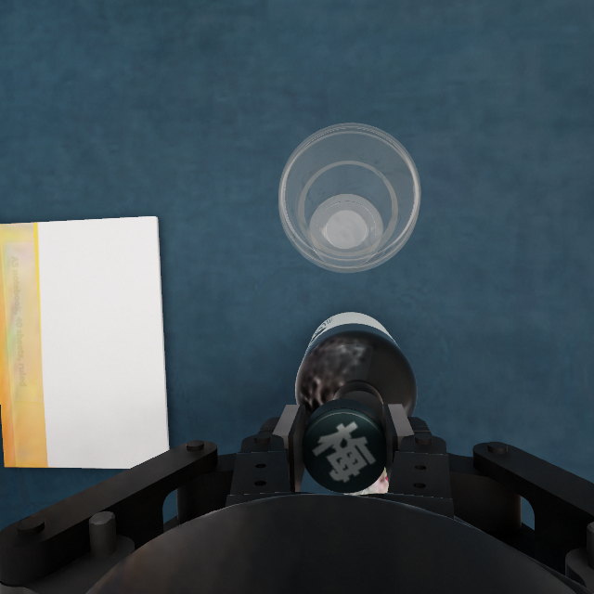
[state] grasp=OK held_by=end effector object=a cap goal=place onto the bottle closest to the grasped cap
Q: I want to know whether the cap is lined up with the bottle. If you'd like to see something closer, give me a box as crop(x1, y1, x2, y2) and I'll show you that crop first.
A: crop(270, 350, 420, 500)
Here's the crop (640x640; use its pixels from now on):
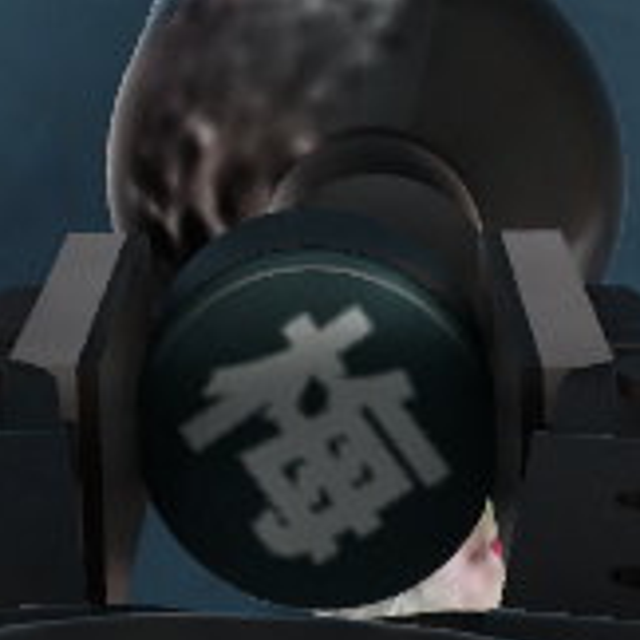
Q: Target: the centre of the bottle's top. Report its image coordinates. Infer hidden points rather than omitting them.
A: (377, 290)
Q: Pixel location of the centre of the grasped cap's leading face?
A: (316, 375)
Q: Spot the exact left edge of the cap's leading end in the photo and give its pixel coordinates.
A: (147, 380)
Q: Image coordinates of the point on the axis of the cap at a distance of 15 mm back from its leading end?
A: (315, 434)
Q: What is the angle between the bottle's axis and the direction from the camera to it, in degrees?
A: 16 degrees
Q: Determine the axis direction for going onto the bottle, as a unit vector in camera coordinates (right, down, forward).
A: [0.09, -0.05, 0.99]
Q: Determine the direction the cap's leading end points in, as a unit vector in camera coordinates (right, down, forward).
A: [0.10, -0.03, 0.99]
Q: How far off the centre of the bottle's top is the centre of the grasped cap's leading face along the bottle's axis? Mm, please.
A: 33 mm
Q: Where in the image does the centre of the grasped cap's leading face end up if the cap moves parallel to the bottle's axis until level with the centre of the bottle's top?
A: (315, 270)
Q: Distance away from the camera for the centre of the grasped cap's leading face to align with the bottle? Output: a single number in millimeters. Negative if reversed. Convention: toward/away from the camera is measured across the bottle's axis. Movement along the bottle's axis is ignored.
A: 2
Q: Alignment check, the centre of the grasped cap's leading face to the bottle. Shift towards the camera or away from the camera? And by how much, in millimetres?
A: away, 2 mm
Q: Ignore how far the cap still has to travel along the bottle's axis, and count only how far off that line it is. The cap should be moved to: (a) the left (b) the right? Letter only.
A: b
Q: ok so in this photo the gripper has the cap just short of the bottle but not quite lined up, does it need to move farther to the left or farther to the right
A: farther to the right
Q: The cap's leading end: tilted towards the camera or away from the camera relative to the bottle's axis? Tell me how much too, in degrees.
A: away, 1 degree
